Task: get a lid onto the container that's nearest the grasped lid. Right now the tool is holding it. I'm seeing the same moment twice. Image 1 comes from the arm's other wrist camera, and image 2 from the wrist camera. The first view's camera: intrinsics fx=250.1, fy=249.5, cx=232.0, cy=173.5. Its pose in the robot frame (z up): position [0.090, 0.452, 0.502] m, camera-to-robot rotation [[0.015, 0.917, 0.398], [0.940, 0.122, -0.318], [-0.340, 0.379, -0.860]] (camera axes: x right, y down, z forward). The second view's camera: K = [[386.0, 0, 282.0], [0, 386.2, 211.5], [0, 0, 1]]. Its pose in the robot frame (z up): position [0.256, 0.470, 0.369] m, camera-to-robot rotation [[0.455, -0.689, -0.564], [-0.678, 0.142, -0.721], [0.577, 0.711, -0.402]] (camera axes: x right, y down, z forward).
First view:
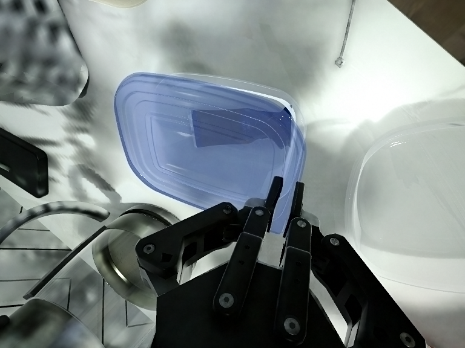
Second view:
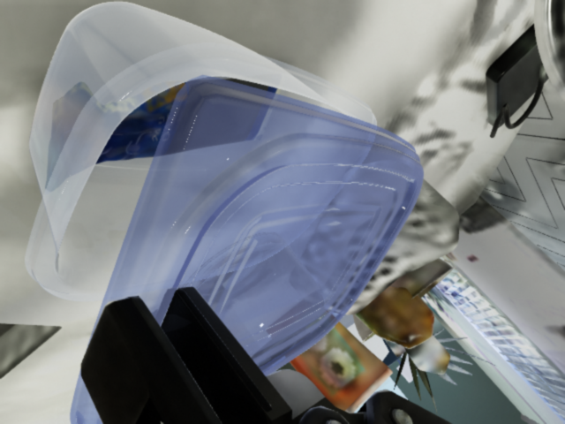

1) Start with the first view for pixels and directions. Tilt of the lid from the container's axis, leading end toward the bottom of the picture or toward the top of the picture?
up

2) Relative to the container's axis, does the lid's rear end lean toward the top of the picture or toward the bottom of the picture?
down

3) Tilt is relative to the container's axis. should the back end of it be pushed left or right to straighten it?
right

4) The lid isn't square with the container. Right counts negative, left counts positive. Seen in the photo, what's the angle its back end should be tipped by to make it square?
-2.9°
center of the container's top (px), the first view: [217, 142]
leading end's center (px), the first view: [201, 155]
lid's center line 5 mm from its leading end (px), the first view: [198, 158]
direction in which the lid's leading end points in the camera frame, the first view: [0.38, -0.57, 0.73]
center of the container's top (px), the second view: [245, 201]
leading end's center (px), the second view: [296, 270]
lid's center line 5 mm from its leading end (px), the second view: [305, 278]
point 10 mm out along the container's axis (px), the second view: [258, 218]
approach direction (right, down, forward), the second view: [-0.58, -0.71, 0.40]
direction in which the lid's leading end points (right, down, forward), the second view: [-0.70, -0.53, 0.48]
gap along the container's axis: 38.4 mm
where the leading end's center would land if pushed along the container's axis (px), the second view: [243, 201]
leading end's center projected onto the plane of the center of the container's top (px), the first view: [219, 142]
